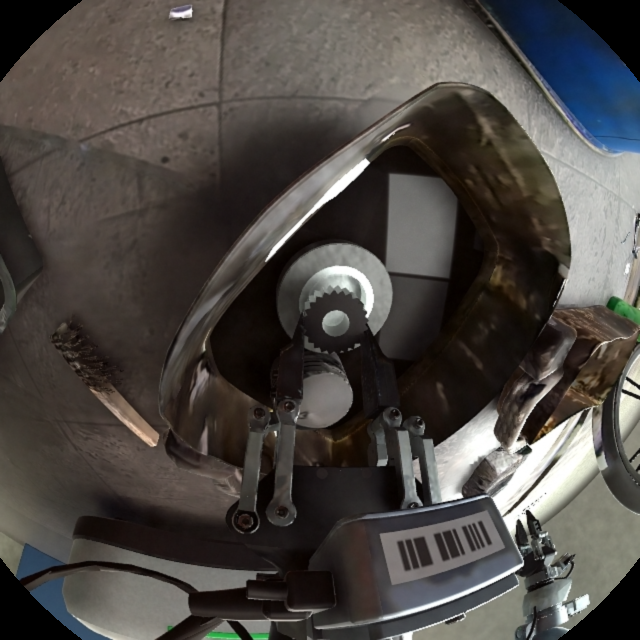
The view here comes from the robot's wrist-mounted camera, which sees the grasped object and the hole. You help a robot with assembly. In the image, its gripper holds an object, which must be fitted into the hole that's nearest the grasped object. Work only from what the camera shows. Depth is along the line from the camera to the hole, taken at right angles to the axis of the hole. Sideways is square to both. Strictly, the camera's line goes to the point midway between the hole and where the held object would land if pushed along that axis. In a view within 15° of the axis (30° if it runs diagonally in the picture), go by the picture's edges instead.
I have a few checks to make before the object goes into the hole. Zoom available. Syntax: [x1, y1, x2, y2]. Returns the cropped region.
[240, 240, 390, 390]
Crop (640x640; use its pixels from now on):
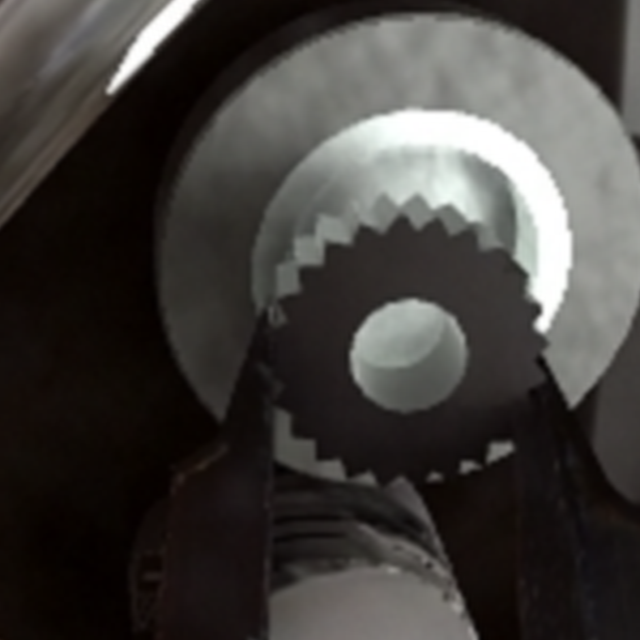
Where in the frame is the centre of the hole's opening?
[415, 268]
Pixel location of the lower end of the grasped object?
[393, 318]
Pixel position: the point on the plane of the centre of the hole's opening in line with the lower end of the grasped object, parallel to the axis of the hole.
[373, 278]
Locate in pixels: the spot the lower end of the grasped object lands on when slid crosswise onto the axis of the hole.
[439, 308]
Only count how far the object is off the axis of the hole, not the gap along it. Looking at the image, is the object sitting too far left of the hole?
Yes
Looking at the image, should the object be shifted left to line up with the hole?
No
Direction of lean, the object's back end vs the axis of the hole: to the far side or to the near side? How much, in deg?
12 deg to the near side
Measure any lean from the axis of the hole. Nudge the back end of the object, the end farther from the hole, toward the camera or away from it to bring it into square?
Away from it
